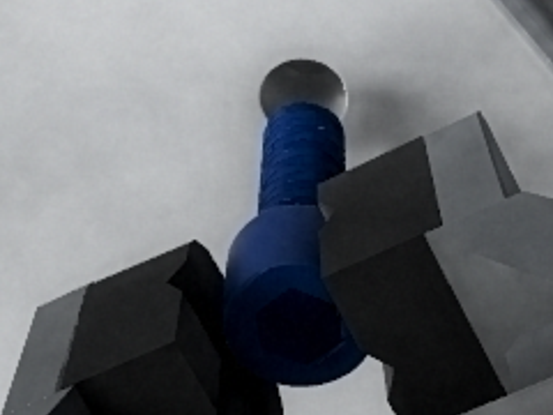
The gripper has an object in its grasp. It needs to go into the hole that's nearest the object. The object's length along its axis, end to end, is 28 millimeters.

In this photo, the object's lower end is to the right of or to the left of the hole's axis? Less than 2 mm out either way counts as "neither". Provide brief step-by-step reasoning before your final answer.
Leading end at (304, 133), hole at (303, 98)
Gap along the axis ≈ 7.0 mm
Pushed straight in, it lands at (308, 99)
Its miss has a component of 5.3 px to the right
Scale that way ≈ 9.54 px/mm
Offset = 5.3 / 9.54 = 0.6 mm
So: neither
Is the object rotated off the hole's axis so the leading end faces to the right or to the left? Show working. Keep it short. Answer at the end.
Leading end at (304, 133)
20 mm back along its center line: (300, 261)
If it were straight, that would be at (289, 253)
The difference has a component of 12.7 px to the right
At about 11.66 px/mm, that's 12.7 / 11.66 = 1.1 mm
Its rear end leans asin(1.1 / 20) = 3° that way, so its leading end points to the left
So: left
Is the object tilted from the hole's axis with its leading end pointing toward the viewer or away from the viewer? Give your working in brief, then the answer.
If it were straight, the object would be seen about 31° from end-on
It's seen about 33° from end-on
Its rear end leans 33 - 31 = 2° away from the viewer, so its leading end points toward the viewer
So: toward
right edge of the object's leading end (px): (344, 138)
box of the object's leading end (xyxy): [263, 98, 344, 167]
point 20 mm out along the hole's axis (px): (288, 206)
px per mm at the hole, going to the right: 9.5
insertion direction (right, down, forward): [0.10, -0.34, 0.94]
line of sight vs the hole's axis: 29°
